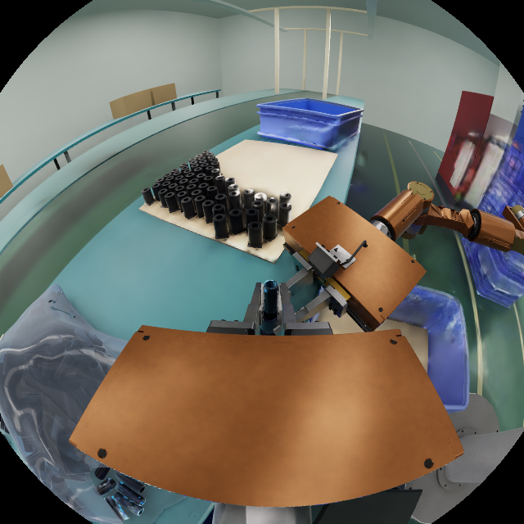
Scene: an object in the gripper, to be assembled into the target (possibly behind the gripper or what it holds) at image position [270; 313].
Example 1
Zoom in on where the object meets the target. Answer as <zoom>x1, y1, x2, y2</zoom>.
<zoom>200, 250, 300, 350</zoom>
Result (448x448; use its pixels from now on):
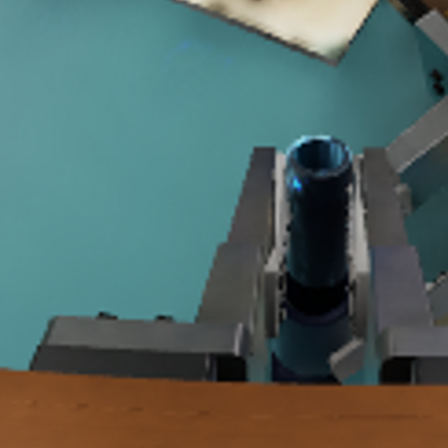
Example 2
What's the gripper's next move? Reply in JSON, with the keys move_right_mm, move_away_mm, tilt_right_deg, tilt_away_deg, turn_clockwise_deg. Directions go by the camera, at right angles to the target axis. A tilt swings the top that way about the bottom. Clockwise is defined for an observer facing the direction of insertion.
{"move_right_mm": -0.5, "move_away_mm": -0.1, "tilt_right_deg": 1, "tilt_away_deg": -14, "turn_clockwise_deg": 0}
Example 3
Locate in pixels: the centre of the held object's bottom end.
(318, 266)
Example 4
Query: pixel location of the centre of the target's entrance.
(315, 286)
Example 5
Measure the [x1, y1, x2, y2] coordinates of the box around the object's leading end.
[288, 245, 348, 289]
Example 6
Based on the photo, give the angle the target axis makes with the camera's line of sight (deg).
27
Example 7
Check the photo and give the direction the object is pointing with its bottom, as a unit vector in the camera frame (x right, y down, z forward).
[0.02, 0.82, 0.57]
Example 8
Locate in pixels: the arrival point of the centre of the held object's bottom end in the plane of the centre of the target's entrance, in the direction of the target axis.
(317, 285)
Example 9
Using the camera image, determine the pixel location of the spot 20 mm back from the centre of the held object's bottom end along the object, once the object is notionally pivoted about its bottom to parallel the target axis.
(320, 217)
